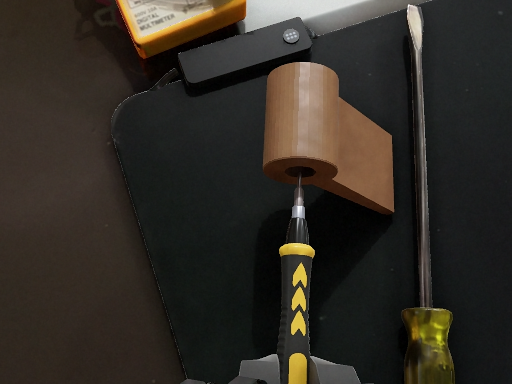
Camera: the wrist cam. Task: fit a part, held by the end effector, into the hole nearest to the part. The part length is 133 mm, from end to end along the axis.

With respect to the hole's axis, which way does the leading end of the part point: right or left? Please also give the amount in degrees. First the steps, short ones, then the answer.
Leading end at [299, 170]
50 mm back along its center line: [295, 286]
If it were straight, that would be at [296, 285]
The difference has a component of 1.0 px left
At about 2.47 px/mm, that's 1.0 / 2.47 = 0.4 mm
Its back end leans asin(0.4 / 50) = 0° that way
=> 0°
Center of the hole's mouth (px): [300, 172]
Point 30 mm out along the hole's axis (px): [298, 238]
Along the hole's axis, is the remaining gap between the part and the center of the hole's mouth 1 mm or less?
Yes
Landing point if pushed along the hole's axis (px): [299, 170]
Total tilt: 1°
